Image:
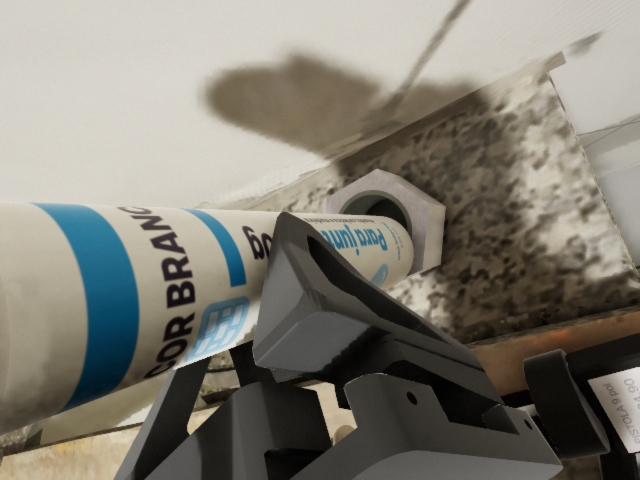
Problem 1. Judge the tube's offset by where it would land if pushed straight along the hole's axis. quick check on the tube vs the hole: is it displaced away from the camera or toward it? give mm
toward the camera, 5.1 mm
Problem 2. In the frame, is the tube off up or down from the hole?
down
